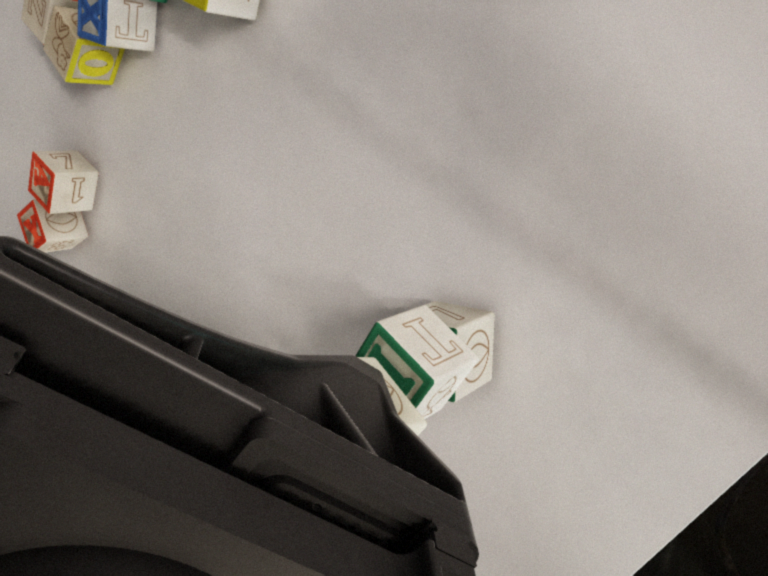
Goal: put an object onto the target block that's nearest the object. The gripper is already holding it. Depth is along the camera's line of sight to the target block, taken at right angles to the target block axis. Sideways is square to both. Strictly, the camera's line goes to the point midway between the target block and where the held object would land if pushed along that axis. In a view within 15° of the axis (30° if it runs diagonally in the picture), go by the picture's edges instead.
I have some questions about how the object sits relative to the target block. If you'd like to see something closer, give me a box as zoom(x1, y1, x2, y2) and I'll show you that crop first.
zoom(290, 230, 610, 550)
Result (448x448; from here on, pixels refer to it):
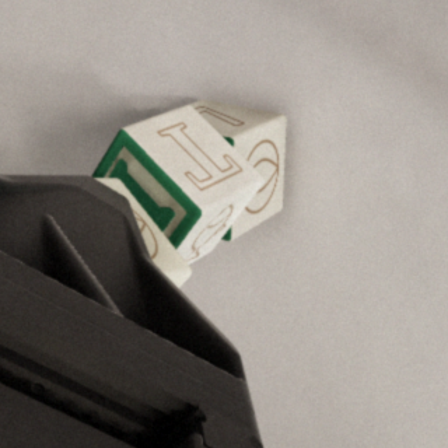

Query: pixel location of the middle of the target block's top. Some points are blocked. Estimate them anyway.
[132, 210]

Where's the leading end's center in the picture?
[118, 266]

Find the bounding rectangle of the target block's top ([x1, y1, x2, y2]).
[70, 126, 203, 292]

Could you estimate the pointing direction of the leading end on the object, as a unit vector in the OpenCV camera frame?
[0.56, 0.10, 0.82]

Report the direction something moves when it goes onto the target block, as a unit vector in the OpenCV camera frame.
[0.61, -0.19, 0.77]

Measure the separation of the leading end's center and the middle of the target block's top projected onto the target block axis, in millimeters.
13

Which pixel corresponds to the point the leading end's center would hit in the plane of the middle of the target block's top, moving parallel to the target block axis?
[151, 248]

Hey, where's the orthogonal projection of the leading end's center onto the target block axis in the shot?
[99, 226]

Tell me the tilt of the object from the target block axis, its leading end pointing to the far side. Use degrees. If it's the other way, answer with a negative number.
+12

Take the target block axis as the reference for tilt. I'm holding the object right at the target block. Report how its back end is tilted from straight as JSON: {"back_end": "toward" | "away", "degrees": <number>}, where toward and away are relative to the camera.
{"back_end": "toward", "degrees": 12}

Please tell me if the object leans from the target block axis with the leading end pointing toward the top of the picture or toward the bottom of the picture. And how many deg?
13° down

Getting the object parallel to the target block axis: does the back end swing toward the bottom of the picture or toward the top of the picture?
down

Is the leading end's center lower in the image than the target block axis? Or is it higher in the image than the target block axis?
lower

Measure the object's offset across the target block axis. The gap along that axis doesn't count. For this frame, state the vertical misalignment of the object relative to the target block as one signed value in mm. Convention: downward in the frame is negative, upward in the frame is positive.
-10 mm
